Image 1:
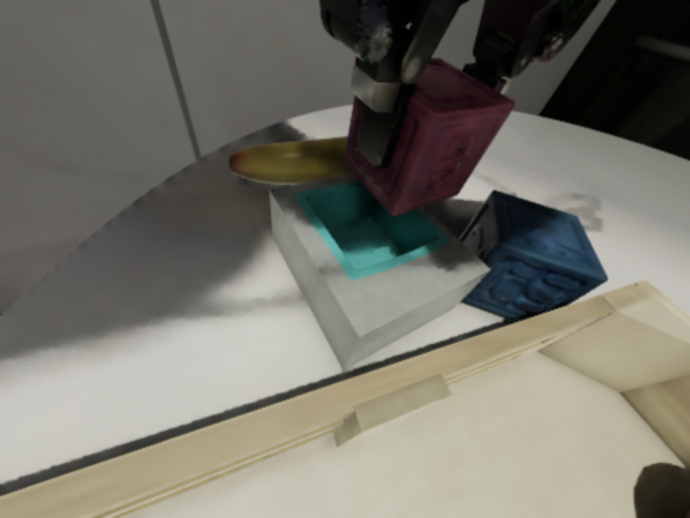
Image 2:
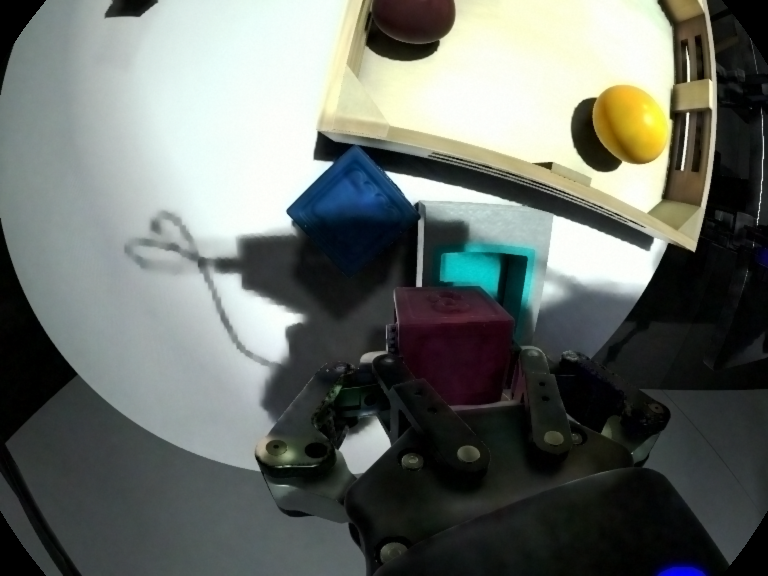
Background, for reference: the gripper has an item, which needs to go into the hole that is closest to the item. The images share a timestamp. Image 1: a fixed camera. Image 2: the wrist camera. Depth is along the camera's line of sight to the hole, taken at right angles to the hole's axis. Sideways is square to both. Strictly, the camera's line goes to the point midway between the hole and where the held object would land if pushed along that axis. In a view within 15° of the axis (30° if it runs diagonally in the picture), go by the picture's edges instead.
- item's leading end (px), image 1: (399, 179)
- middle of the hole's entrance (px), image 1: (371, 218)
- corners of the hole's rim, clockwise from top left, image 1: (303, 197), (382, 181), (442, 239), (356, 272)
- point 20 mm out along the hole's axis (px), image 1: (381, 188)
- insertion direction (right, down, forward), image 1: [-0.16, 0.64, 0.75]
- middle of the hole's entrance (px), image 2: (481, 297)
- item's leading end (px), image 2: (436, 326)
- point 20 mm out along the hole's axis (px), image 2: (491, 310)
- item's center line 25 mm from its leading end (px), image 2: (444, 345)
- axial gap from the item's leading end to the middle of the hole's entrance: 10 mm
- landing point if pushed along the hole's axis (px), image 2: (434, 320)
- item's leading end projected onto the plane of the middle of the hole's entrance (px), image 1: (395, 192)

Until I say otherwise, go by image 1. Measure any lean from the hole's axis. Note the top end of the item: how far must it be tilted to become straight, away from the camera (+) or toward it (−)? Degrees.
4°

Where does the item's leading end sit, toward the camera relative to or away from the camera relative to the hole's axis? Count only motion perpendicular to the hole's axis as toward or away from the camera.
away

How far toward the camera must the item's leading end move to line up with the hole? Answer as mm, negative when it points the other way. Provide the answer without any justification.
33

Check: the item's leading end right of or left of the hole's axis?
right

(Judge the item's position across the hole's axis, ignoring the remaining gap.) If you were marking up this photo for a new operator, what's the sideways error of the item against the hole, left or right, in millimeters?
Right, 8 mm

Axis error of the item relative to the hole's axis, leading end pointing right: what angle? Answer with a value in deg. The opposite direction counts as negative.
-1

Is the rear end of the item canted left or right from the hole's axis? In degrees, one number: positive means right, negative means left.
1

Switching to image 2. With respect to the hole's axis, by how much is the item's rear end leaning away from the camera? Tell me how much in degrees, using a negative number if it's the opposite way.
-2

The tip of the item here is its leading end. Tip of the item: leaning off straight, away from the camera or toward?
Away

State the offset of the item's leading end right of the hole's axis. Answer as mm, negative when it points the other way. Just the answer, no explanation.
-34
